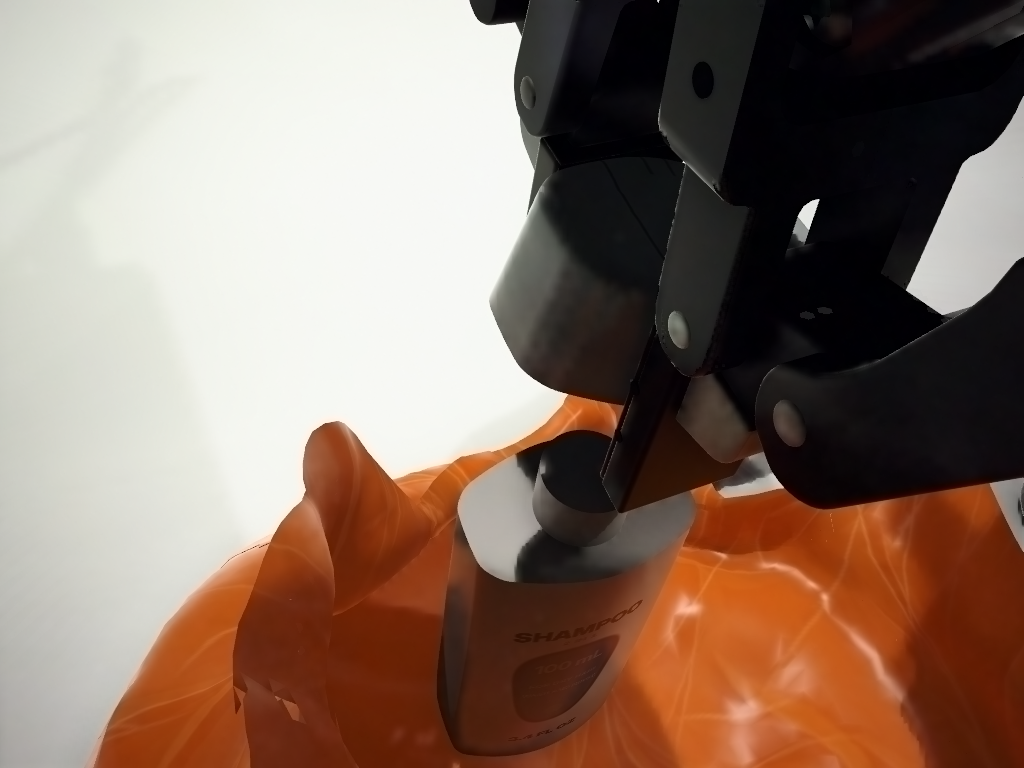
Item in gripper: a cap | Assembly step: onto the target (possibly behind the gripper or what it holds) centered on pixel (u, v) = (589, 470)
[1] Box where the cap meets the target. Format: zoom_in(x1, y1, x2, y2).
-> zoom_in(450, 140, 890, 580)
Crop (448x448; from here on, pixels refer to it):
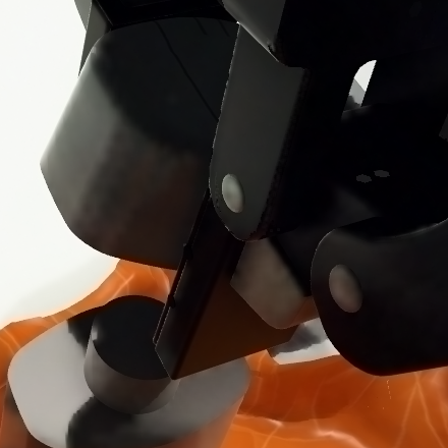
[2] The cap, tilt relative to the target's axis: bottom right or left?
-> left
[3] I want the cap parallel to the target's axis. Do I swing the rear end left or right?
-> left
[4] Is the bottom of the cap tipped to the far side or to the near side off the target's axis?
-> near side
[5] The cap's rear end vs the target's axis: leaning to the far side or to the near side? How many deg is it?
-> 7° to the far side
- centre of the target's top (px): (141, 336)
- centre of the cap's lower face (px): (183, 193)
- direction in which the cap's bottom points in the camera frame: [-0.35, 0.64, 0.68]
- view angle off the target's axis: 36°
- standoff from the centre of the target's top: 34.0 mm
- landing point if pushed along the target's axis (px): (144, 325)
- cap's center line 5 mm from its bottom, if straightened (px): (190, 170)
